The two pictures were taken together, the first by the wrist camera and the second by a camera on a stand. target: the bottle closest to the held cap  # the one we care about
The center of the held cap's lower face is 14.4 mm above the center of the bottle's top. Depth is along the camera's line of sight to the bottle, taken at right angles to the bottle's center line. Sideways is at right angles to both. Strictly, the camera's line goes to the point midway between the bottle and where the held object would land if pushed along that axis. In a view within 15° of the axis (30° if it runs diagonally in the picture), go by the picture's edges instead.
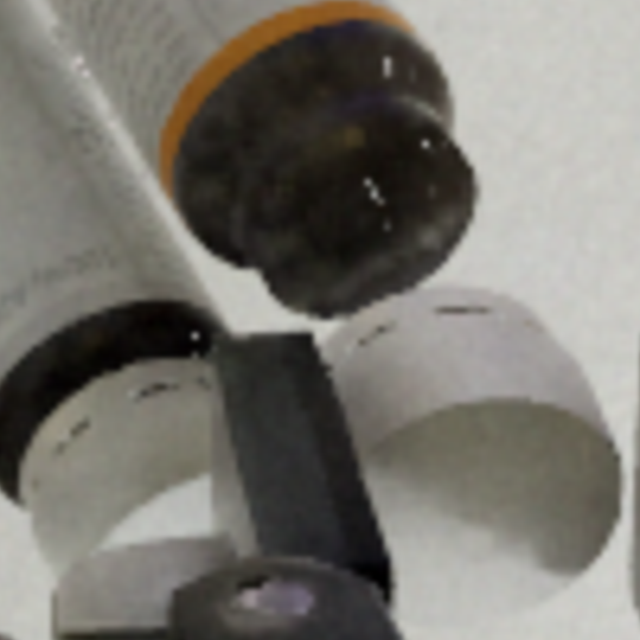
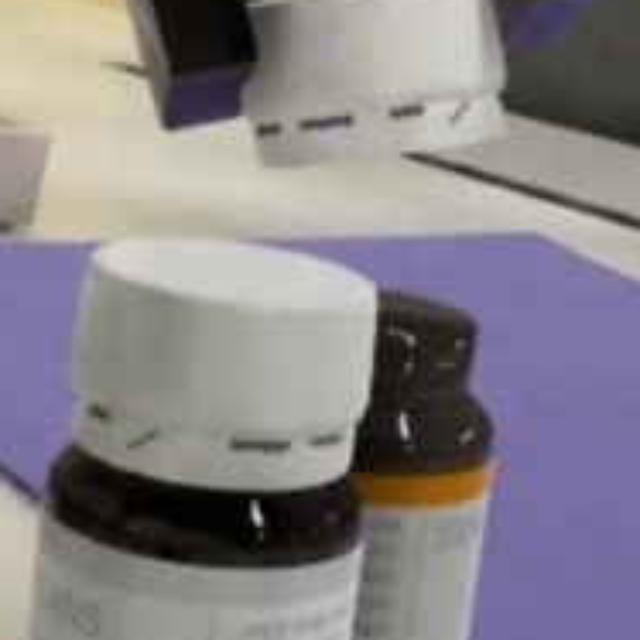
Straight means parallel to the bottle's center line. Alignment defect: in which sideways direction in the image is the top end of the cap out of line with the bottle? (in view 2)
Left
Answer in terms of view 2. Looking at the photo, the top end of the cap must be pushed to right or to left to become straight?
right
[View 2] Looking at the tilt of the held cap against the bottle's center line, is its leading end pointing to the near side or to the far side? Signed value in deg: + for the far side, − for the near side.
-5
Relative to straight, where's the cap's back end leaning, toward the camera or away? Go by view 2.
It's leaning away from the camera.
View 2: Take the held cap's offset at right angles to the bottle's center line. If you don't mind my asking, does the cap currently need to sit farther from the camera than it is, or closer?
farther
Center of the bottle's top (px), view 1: (371, 230)
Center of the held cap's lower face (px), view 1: (428, 397)
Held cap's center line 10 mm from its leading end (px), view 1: (463, 486)
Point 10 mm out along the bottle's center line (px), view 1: (431, 316)
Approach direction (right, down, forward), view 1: [-0.34, -0.63, 0.69]
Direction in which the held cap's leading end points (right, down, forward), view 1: [-0.11, -0.56, 0.82]
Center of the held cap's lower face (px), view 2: (381, 152)
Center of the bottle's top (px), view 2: (373, 310)
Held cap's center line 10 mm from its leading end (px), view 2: (365, 33)
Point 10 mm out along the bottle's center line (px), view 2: (389, 198)
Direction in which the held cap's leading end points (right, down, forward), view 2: [0.14, 0.99, 0.07]
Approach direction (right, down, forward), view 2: [-0.12, 0.98, 0.18]
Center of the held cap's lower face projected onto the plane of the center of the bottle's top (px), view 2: (359, 319)
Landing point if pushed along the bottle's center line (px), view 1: (343, 271)
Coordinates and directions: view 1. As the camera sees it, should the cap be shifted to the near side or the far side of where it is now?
the near side
